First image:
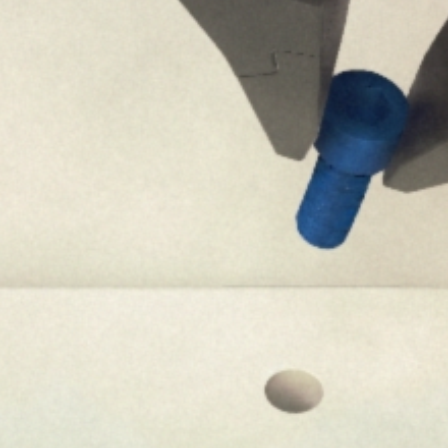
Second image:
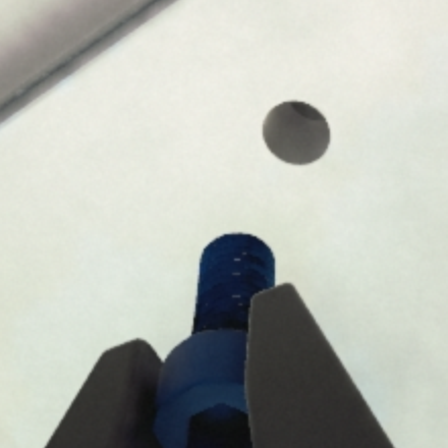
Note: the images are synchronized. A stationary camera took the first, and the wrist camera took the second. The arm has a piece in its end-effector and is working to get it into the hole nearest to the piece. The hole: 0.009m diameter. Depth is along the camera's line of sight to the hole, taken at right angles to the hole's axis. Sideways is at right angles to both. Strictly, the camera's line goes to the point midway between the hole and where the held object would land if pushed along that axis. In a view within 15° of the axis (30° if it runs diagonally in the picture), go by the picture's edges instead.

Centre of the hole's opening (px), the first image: (294, 390)
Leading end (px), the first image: (321, 227)
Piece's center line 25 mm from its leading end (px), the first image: (361, 117)
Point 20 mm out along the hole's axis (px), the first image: (301, 302)
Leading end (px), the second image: (237, 261)
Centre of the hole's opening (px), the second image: (296, 133)
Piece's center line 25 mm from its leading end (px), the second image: (223, 413)
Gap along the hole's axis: 35.3 mm
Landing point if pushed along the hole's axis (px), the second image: (305, 124)
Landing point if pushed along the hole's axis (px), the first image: (306, 388)

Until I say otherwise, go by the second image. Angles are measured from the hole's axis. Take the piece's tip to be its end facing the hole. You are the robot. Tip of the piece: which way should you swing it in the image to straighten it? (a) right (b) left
a

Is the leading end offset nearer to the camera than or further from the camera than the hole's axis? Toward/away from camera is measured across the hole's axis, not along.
Nearer

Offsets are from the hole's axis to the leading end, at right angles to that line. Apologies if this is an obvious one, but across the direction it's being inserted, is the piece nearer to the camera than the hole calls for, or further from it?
nearer
